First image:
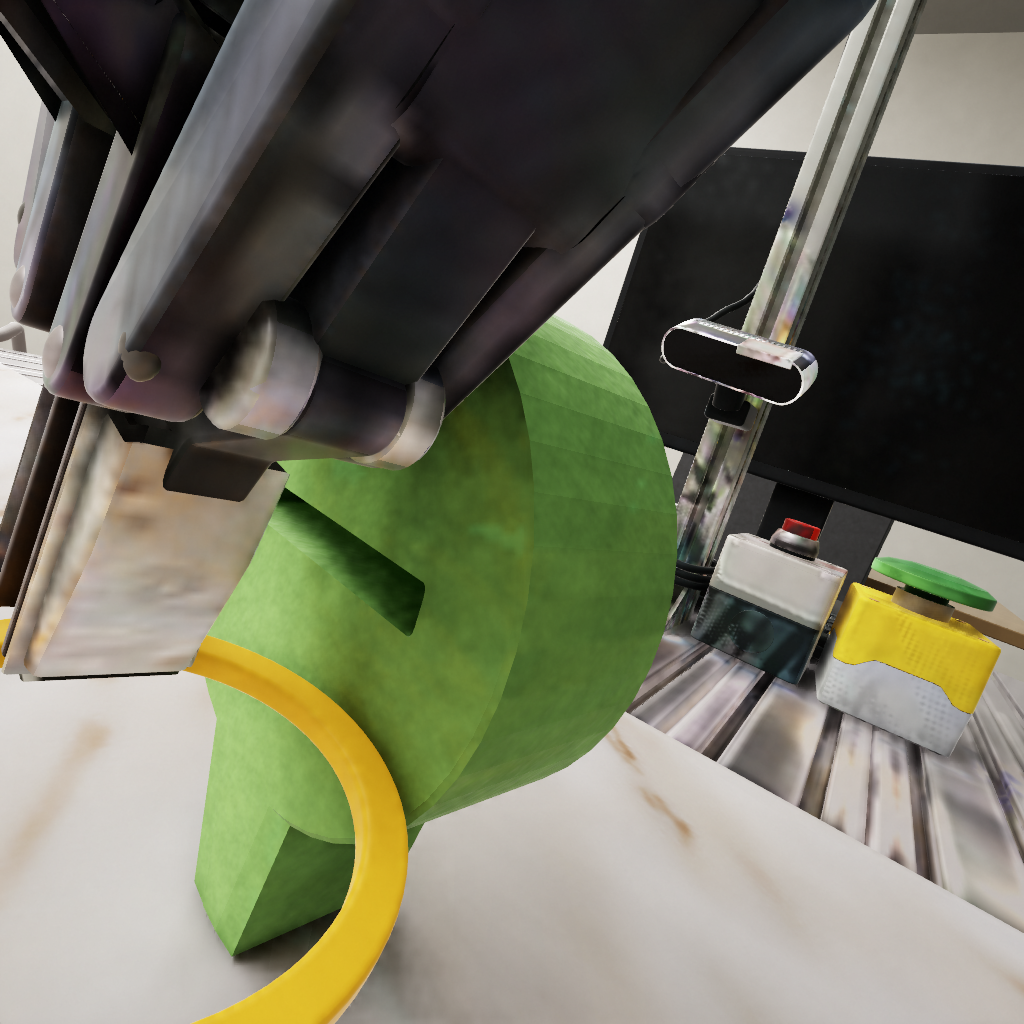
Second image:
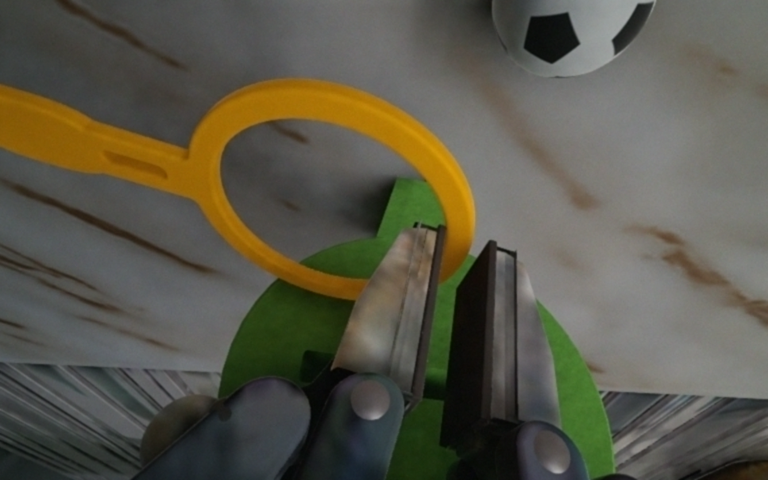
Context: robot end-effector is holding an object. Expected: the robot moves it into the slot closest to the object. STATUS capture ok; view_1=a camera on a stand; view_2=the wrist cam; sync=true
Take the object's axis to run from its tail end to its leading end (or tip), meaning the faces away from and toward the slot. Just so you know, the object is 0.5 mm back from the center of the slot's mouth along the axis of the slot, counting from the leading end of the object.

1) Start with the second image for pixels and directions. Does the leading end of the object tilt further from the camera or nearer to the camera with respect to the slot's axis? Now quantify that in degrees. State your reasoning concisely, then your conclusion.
Leading end at [319, 288]
50 mm back along its center line: [340, 149]
If it were straight, that would be at [343, 135]
The difference has a component of 13.8 px nearer to the camera
At about 3.37 px/mm, that's 13.8 / 3.37 = 4.1 mm
Its tail end leans asin(4.1 / 50) = 5° that way, so its leading end points further from the camera
=> 5° further
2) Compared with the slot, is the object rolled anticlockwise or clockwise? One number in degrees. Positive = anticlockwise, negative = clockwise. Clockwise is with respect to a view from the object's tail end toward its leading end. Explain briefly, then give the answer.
Across its leading end, its midline runs from [286, 278] to [351, 297]
Matched to the slot, that would run from [285, 282] to [352, 293]
So it's rolled about 8° clockwise
=> -8
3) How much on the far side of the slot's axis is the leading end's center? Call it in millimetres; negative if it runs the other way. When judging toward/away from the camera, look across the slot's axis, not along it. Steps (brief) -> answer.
The second image: leading end at [319, 288], slot at [427, 382]
The first image: leading end at [369, 753], slot at [310, 531]
Let g be the gap along the axis, d the offset away from the second image's camera, and s the offset to the right in the second image
s ≈ -35.1 mm
In the second image it looks 1.6 mm out along the axis: 0.48 g + 0.83 d + 0.3 s = 1.6
In the first image it looks -10.5 mm out along the axis: 0.86 g + 0.28 d + 0.42 s = -10.5
Solving: g = 0.2 mm, d = 14.5 mm
=> 14.5
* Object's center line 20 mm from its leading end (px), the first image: [233, 776]
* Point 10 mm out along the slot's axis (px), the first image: [252, 527]
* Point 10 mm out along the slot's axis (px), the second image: [439, 365]
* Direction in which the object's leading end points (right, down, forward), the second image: [-0.20, 0.59, 0.78]
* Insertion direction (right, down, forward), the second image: [-0.21, 0.66, 0.73]
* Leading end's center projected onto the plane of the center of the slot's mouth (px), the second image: [319, 289]
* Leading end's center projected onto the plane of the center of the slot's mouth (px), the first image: [372, 753]
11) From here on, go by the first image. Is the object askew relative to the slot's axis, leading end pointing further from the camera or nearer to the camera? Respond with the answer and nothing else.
Further
